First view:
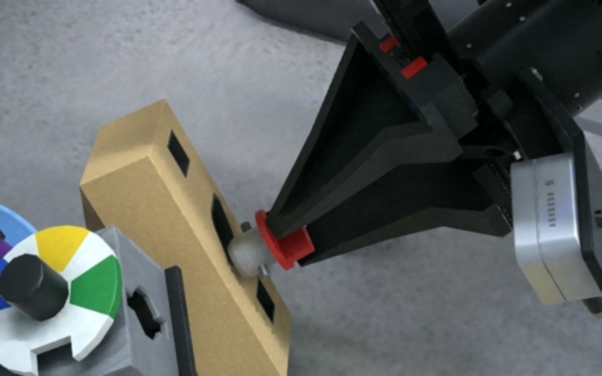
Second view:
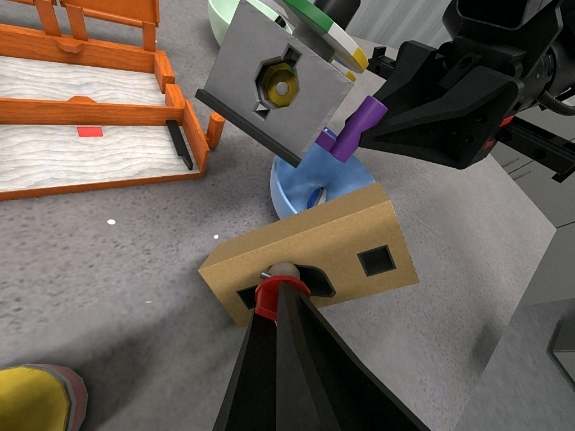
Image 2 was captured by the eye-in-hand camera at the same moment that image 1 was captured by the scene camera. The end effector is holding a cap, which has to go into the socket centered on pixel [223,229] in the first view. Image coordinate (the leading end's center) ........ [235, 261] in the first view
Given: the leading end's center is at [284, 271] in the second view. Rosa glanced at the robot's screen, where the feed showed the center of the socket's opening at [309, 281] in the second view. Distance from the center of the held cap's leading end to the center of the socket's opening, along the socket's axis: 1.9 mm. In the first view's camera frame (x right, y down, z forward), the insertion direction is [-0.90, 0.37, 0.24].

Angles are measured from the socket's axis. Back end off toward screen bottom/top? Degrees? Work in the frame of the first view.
Toward screen top, 7°

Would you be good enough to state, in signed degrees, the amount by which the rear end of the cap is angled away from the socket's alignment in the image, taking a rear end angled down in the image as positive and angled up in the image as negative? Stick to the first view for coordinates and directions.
-7°

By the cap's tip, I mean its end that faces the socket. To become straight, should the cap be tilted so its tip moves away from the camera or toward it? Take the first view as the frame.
It should be tilted so its tip moves away from the camera.

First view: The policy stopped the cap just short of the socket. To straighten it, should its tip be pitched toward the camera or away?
Its tip should be pitched away from the camera.

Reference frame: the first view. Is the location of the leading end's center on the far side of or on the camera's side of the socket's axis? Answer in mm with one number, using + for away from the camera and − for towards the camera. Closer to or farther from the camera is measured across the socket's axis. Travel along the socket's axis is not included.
-6.6

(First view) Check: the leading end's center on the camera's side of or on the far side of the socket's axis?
camera's side
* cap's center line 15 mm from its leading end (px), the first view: [268, 243]
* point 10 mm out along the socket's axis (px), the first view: [245, 220]
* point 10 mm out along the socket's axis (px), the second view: [308, 293]
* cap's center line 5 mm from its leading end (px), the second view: [283, 277]
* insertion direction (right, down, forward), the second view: [0.15, -0.41, 0.90]
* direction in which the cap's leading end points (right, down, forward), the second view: [0.03, -0.51, 0.86]
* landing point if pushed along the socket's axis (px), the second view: [284, 269]
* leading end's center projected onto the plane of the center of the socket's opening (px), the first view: [231, 263]

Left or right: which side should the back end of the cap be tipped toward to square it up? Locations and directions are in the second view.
Left

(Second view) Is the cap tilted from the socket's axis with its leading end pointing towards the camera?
yes

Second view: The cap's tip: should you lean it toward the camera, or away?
away
